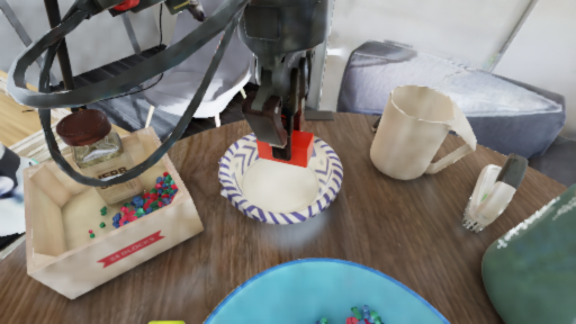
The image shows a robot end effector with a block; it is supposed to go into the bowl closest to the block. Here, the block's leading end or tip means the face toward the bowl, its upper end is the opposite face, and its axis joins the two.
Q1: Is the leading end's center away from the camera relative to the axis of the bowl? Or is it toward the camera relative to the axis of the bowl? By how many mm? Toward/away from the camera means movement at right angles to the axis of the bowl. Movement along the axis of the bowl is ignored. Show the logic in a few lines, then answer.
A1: Leading end at (285, 155), bowl at (282, 166)
Gap along the axis ≈ 10.3 mm
Pushed straight in, it lands at (285, 160)
Its miss has a component of 5.7 px away from the camera
Scale that way ≈ 0.59 px/mm
Offset = 5.7 / 0.59 = 9.7 mm
So: away, 9.7 mm

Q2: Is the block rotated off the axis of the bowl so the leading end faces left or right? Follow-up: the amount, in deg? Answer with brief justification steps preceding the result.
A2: Leading end at (285, 155)
10 mm back along its center line: (285, 148)
If it were straight, that would be at (286, 149)
The difference has a component of 0.4 px left
At about 0.84 px/mm, that's 0.4 / 0.84 = 0.5 mm
Its upper end leans asin(0.5 / 10) = 3° that way, so its leading end points right
So: right, 3°

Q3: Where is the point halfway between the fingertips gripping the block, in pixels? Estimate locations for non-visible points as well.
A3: (286, 149)

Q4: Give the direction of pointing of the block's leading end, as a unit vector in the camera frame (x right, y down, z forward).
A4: [0.02, 0.72, 0.70]

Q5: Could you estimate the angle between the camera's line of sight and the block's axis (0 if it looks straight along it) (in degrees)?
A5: 47°

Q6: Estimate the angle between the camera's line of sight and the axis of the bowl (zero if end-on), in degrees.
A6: 42°

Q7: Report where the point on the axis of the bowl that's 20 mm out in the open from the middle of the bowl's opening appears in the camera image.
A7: (282, 154)

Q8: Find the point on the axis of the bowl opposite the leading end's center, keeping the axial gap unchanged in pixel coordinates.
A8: (282, 160)
